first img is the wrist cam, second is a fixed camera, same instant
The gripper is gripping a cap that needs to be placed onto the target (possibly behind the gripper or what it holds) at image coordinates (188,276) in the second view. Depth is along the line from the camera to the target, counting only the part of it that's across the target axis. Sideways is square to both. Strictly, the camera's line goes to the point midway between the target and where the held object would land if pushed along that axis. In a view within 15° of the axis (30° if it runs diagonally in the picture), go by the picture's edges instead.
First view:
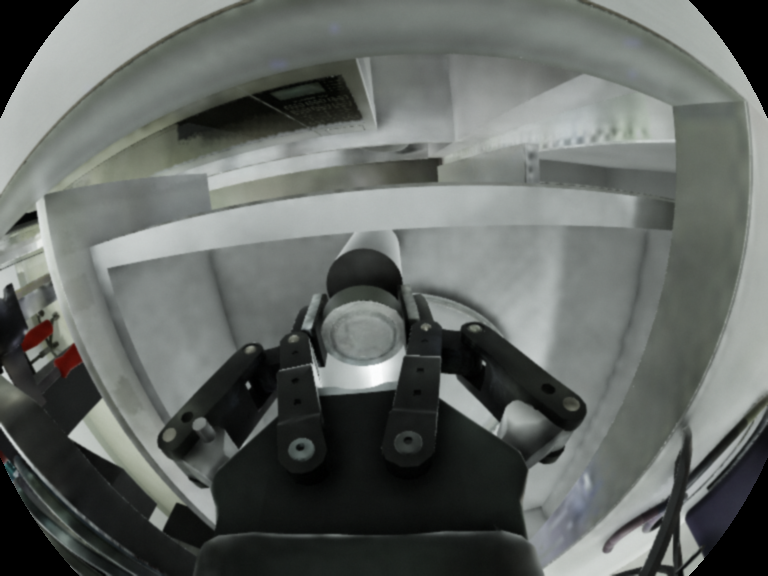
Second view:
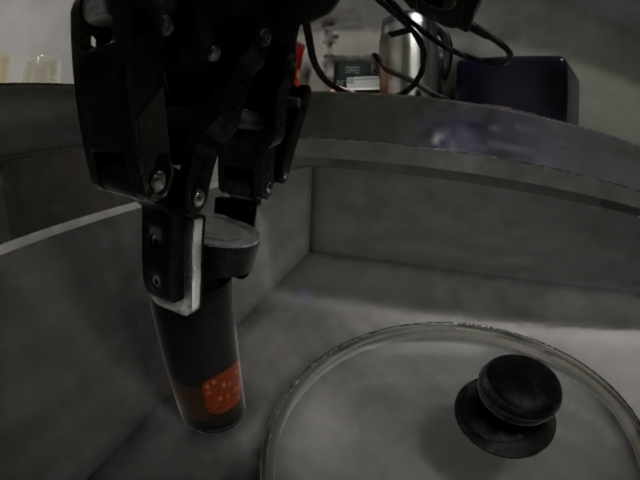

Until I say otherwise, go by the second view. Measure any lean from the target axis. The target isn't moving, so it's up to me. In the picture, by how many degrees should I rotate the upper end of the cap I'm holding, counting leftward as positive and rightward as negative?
13°
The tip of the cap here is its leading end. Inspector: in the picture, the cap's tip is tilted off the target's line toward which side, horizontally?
Left
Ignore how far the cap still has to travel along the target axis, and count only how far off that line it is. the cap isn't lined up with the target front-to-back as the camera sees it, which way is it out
forward, toward the camera
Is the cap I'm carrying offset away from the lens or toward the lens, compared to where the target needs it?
It's offset toward the lens.
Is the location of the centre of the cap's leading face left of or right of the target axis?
Right
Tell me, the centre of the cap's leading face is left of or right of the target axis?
Right
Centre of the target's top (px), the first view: (364, 286)
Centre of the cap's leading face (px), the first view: (363, 319)
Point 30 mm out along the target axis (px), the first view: (357, 311)
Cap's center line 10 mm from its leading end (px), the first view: (363, 333)
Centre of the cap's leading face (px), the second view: (208, 255)
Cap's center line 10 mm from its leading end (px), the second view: (212, 232)
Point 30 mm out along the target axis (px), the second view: (182, 211)
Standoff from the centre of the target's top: 12.7 mm
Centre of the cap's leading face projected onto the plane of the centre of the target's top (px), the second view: (210, 282)
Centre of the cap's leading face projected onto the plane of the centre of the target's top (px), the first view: (365, 308)
